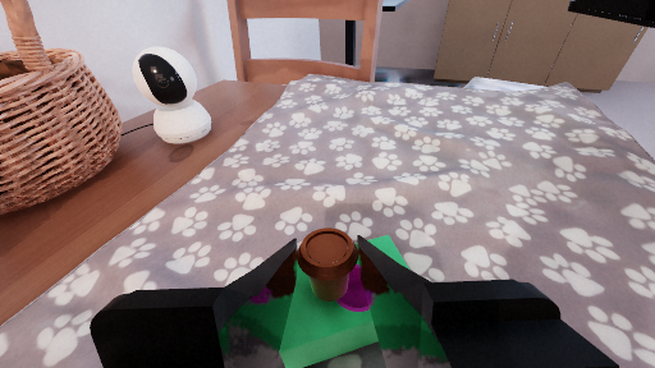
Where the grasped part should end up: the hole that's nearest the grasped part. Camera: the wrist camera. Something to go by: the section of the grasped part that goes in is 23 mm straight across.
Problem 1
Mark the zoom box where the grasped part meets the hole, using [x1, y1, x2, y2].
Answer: [240, 198, 410, 368]
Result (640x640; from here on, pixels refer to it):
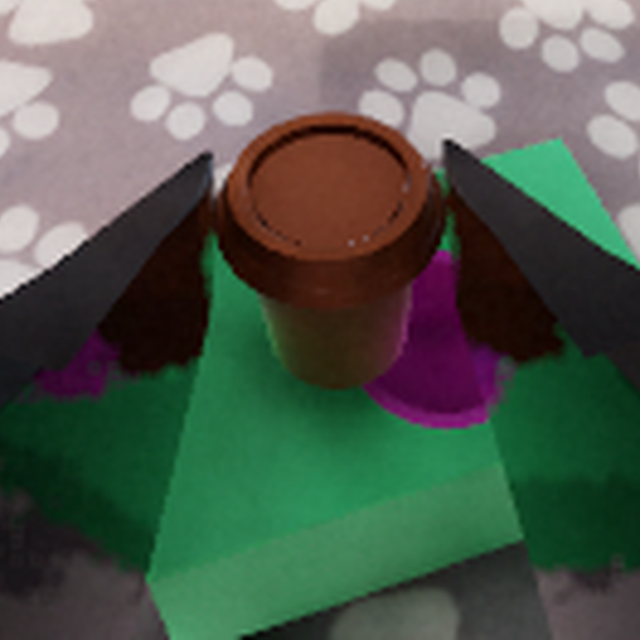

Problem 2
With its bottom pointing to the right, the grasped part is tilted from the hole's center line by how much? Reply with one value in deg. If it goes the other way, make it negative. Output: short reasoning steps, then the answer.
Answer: Bottom at (338, 333)
30 mm back along its center line: (328, 191)
If it were straight, that would be at (330, 209)
The difference has a component of 2.7 px to the left
At about 7.71 px/mm, that's 2.7 / 7.71 = 0.4 mm
Its rear end leans asin(0.4 / 30) = 1° that way, so its bottom points to the right
Answer: +1

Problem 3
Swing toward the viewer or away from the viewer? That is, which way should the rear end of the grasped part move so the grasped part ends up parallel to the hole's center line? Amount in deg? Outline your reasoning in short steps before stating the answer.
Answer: If it were straight, the grasped part would be seen about 30° from end-on
It's seen about 36° from end-on
Its rear end leans 36 - 30 = 6° away from the viewer, so its bottom points toward the viewer
Answer: Toward, 6°

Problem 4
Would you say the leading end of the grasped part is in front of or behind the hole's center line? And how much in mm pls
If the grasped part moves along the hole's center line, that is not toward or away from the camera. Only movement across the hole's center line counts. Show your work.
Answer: Bottom at (338, 333), hole at (440, 332)
Gap along the axis ≈ 2.5 mm
Pushed straight in, it lands at (339, 342)
Its miss has a component of 11.2 px toward the viewer
Scale that way ≈ 6.23 px/mm
Offset = 11.2 / 6.23 = 1.8 mm
Answer: In front, 1.8 mm

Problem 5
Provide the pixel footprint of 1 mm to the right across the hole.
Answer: 6.7

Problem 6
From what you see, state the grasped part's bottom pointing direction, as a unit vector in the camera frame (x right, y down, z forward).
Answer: [0.05, 0.84, 0.55]

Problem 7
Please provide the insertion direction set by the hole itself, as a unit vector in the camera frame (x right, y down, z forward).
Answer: [0.04, 0.78, 0.63]

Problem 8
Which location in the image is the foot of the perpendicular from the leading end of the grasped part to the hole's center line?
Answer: (440, 323)
